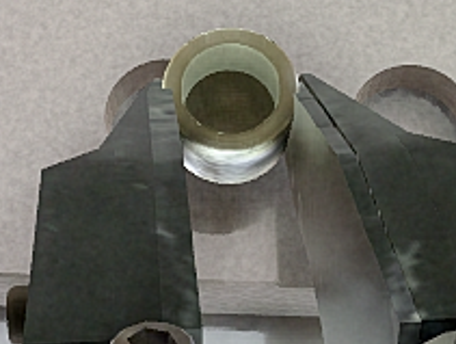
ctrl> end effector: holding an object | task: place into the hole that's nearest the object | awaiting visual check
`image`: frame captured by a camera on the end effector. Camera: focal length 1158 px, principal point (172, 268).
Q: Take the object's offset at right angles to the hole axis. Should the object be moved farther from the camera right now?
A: Yes
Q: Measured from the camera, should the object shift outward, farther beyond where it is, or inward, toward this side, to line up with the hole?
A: Outward
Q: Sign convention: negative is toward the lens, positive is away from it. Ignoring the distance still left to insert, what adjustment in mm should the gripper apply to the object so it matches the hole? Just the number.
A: 6.8
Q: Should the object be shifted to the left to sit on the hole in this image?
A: Yes
